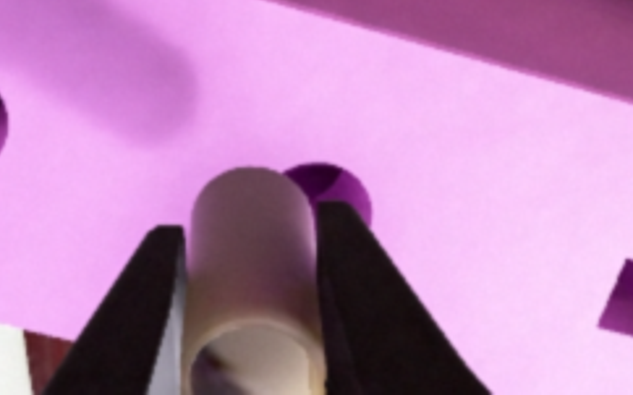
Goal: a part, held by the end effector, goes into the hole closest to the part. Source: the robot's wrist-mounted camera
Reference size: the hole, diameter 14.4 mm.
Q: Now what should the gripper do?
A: Tilt the part's back end 6.2° to the right and 2.1° away from the viewer, pivoting on its leading end. Shift the part 6.9 mm to the right and 9.8 mm away from the viewer. Then slide it straight in.
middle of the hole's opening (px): (313, 217)
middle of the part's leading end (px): (251, 221)
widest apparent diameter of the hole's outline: 120 px
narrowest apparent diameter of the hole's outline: 106 px
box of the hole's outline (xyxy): [253, 162, 372, 270]
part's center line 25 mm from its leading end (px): (252, 369)
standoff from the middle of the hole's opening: 13.4 mm
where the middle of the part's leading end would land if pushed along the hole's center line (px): (238, 162)
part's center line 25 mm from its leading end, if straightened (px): (285, 370)
